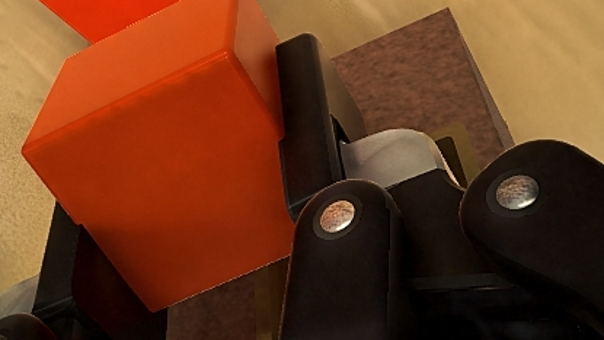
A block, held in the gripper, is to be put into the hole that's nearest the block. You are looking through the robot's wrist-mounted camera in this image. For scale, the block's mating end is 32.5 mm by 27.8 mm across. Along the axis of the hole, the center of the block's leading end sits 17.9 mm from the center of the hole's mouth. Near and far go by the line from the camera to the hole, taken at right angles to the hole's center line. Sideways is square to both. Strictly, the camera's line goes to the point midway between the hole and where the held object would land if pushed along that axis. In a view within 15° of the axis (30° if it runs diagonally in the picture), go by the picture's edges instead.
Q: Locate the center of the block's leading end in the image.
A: (246,218)
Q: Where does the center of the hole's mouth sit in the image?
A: (367,239)
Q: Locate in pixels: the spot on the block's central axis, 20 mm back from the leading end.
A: (181,121)
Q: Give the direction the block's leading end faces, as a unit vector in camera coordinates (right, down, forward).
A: [0.48, 0.80, 0.36]
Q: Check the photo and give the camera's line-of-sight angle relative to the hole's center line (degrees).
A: 45
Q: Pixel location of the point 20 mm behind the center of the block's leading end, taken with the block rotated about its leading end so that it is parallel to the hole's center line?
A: (181,132)
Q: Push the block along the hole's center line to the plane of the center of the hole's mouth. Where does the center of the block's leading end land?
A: (298,285)
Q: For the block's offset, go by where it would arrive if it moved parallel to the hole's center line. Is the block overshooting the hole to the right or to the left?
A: left
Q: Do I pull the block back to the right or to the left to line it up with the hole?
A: right
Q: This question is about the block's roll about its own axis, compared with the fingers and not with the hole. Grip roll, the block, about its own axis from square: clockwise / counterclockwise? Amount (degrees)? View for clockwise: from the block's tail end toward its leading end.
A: 1° counterclockwise
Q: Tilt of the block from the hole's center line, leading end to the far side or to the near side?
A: Near side
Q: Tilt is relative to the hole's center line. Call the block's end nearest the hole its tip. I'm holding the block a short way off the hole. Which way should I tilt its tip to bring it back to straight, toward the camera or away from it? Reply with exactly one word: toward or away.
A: away
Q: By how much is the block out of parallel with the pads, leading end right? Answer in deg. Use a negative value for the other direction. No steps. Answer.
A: 1
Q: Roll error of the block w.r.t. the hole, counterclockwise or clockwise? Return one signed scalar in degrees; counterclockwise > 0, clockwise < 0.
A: 1
